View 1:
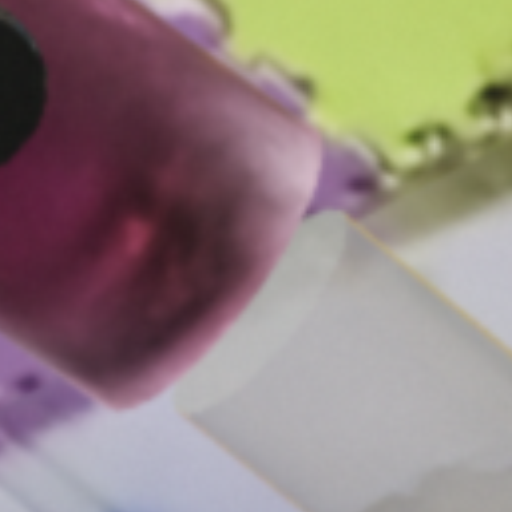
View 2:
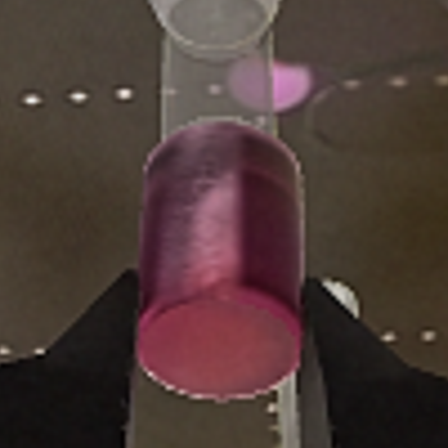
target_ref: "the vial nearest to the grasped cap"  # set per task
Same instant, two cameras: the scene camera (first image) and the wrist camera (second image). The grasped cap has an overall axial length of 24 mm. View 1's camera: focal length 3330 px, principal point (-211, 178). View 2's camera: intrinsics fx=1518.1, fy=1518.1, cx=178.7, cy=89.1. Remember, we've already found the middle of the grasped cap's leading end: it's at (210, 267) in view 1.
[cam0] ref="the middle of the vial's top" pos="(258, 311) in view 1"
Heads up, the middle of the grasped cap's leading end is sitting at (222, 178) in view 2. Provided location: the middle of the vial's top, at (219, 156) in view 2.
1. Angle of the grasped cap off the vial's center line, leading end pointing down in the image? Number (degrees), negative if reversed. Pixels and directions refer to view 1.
-3
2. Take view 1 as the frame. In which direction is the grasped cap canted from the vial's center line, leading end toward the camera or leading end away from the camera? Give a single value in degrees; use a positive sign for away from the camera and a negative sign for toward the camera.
1
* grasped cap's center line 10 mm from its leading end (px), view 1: (45, 150)
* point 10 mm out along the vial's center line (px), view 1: (101, 185)
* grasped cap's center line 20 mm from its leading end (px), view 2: (219, 323)
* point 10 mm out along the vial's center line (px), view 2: (220, 226)
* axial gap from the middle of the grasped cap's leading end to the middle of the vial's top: 3.2 mm
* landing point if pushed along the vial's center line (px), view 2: (222, 157)
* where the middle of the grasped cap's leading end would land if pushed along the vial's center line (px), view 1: (259, 307)
